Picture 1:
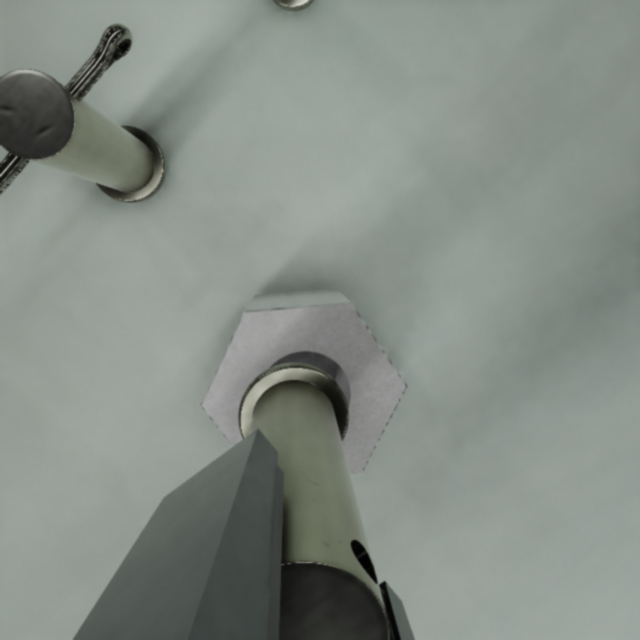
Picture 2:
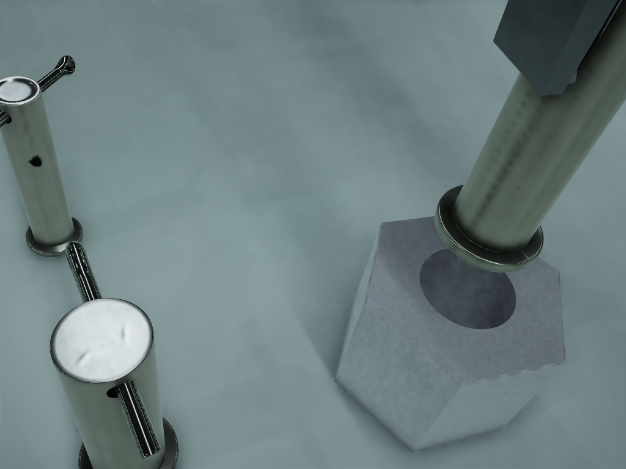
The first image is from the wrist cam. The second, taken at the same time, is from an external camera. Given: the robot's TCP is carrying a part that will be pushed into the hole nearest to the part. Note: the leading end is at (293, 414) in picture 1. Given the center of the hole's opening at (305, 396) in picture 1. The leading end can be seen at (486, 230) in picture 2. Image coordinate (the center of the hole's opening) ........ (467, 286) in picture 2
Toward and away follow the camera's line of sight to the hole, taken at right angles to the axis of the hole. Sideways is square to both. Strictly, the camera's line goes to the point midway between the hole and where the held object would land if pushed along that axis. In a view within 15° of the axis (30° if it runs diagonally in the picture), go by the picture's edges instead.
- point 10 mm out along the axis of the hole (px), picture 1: (306, 407)
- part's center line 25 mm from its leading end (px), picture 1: (294, 463)
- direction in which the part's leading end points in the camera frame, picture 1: [-0.06, -0.17, 0.98]
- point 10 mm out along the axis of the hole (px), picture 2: (480, 265)
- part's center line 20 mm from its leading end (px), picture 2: (520, 171)
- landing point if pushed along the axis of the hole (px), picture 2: (451, 291)
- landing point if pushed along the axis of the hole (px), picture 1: (292, 382)
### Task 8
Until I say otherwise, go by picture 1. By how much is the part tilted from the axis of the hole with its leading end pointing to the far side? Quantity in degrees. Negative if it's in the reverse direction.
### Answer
-1
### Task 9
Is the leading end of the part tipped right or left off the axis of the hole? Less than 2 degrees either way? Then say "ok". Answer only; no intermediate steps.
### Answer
ok
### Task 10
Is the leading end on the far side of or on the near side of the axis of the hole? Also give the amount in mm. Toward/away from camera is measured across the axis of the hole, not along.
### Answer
4.5 mm to the near side
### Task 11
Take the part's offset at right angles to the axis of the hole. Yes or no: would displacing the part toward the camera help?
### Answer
No
